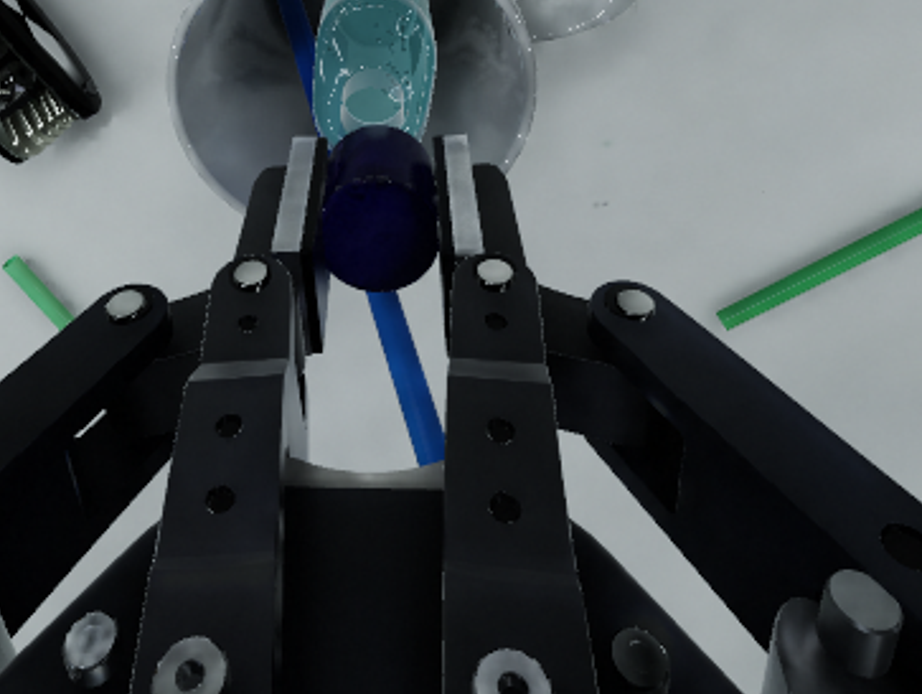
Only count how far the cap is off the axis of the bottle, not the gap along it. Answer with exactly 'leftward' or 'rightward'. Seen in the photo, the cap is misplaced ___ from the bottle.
rightward

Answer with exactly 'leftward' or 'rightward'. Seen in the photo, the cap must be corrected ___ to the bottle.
leftward

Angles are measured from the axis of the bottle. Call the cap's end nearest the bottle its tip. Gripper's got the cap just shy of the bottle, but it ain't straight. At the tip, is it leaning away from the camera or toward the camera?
Away
